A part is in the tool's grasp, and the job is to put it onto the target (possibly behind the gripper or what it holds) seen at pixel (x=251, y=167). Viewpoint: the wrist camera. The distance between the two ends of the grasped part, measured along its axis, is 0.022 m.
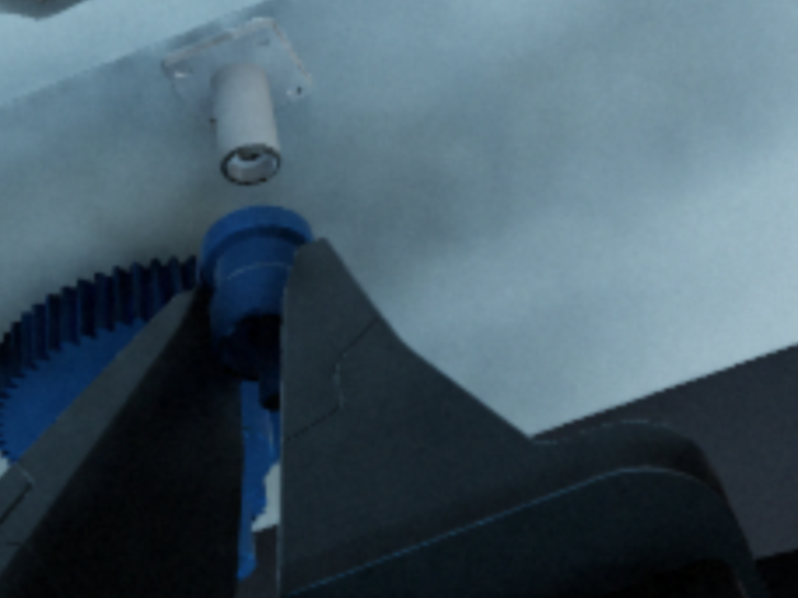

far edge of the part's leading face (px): (262, 281)
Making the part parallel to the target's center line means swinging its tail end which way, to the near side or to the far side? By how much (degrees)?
far side, 8°
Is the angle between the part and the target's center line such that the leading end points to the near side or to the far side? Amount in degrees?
far side, 8°
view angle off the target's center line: 54°
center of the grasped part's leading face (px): (257, 243)
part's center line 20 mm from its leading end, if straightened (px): (278, 396)
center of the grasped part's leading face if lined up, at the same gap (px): (262, 244)
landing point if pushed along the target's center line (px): (246, 165)
